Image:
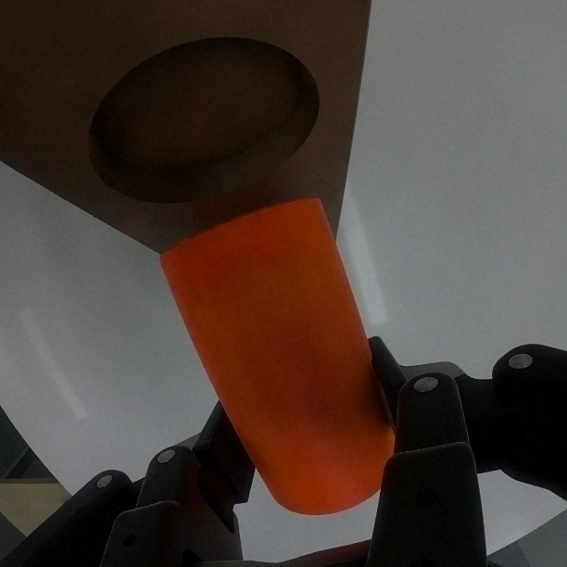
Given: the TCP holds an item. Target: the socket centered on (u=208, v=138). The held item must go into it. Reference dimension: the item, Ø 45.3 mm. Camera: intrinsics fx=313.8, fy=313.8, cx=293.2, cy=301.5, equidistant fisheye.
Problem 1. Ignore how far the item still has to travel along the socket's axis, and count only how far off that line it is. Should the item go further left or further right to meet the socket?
left

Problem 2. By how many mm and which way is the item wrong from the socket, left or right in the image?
0.7 mm right

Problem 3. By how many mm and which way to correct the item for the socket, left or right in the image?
0.7 mm left

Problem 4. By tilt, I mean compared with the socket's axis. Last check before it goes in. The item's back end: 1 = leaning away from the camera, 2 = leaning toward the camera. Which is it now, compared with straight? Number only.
1

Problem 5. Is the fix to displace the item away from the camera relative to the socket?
No

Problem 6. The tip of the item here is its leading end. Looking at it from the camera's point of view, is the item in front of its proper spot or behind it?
behind

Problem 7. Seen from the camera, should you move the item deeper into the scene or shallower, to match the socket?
Shallower

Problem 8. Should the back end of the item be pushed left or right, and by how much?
Left, 2.4°

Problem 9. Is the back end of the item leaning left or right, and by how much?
Right, 2.4°
